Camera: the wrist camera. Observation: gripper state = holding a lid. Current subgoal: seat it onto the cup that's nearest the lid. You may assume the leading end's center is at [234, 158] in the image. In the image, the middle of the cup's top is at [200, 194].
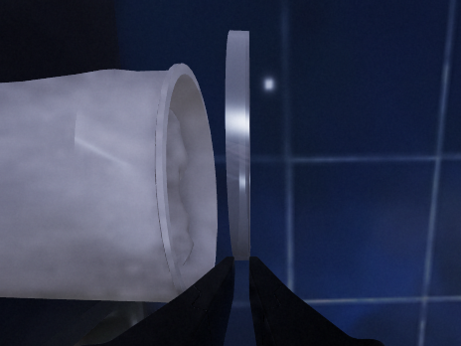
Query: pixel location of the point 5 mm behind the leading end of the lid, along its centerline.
[243, 158]

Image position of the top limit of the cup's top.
[192, 71]

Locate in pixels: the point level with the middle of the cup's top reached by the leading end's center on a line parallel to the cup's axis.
[205, 158]

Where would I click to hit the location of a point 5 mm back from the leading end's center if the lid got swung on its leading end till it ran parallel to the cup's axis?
[243, 158]

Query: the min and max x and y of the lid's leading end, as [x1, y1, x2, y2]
[225, 30, 239, 260]

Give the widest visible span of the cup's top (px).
246

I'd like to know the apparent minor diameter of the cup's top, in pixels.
53

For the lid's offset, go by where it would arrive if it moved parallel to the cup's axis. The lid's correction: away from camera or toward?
Toward the camera.

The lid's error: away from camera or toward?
Away from the camera.

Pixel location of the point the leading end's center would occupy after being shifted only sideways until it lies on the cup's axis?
[233, 194]

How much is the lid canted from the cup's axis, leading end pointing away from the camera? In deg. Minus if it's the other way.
-1

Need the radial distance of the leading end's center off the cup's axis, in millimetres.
27.2

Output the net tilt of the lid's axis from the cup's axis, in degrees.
2
